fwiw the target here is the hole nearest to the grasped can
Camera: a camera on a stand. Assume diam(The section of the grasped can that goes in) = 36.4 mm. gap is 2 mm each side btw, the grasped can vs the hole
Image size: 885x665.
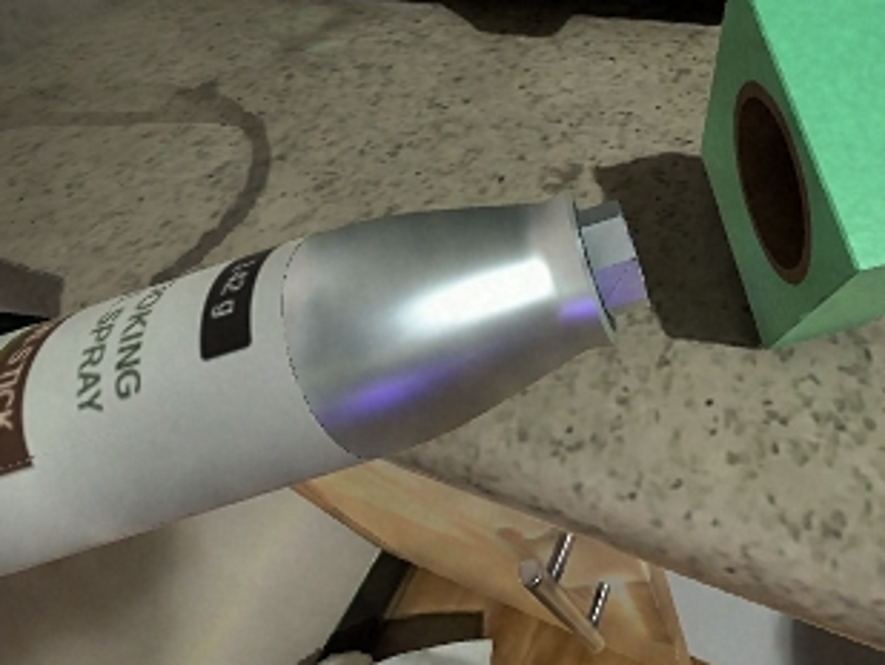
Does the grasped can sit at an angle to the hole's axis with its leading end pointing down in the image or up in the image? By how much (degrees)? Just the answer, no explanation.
up, 4°

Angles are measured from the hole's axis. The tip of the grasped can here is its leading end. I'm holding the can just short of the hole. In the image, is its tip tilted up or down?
Up

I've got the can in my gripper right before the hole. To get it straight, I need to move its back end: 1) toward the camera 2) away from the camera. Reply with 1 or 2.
1

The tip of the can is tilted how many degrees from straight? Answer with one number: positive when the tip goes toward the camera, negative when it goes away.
+4°

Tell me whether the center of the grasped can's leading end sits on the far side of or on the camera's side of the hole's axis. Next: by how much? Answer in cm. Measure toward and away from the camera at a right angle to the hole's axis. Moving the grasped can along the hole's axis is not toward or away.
camera's side, 0.15 cm
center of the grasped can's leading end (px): (634, 252)
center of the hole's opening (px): (767, 184)
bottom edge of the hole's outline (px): (788, 270)
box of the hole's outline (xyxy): [738, 97, 804, 270]
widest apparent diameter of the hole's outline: 178 px
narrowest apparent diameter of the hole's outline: 53 px
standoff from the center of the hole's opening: 3.35 cm
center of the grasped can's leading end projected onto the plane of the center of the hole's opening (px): (777, 217)
